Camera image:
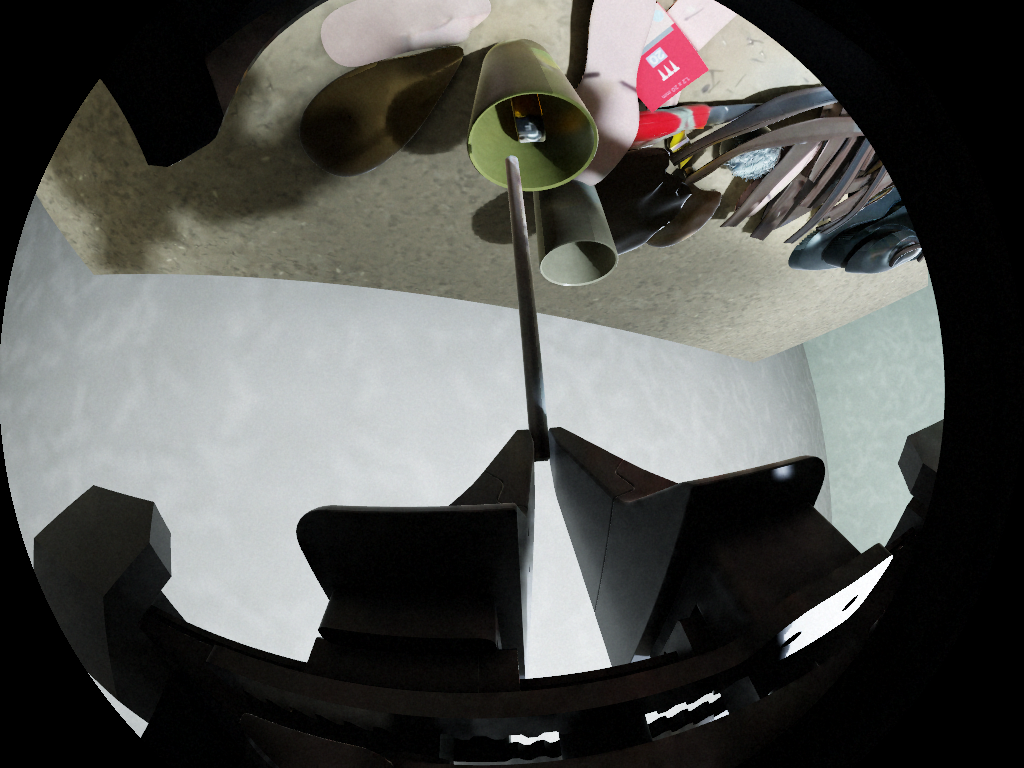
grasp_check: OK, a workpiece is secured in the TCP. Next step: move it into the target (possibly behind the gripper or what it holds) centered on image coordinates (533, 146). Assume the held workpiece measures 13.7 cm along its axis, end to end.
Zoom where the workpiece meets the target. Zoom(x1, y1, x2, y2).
zoom(390, 0, 720, 330)
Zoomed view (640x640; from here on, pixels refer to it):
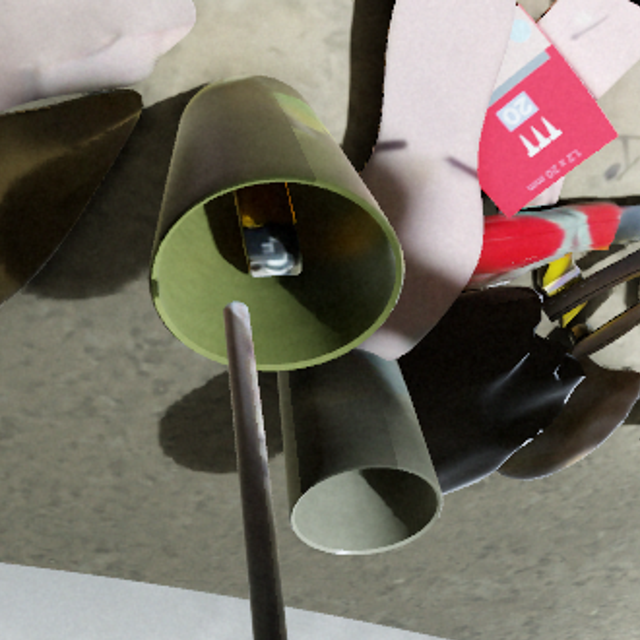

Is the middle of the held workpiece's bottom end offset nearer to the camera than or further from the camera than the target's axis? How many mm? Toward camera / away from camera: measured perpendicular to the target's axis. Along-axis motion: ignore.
13.9 mm nearer

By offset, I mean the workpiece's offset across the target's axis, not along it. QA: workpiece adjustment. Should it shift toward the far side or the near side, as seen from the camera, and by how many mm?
Far side, 13.9 mm

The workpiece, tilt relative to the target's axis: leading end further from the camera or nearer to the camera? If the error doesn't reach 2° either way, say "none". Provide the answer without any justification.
none

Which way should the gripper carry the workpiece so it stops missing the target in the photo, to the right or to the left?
It should carry it to the right.

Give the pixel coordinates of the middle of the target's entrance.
(278, 283)

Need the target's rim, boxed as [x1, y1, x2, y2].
[155, 181, 397, 367]

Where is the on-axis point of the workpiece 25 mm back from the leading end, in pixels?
(242, 373)

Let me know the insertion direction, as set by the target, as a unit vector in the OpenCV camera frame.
[-0.06, -0.96, 0.28]

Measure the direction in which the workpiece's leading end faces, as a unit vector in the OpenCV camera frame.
[-0.07, -0.96, 0.27]

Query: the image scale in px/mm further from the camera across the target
2.6

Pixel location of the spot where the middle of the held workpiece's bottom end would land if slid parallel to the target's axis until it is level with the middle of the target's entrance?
(229, 251)
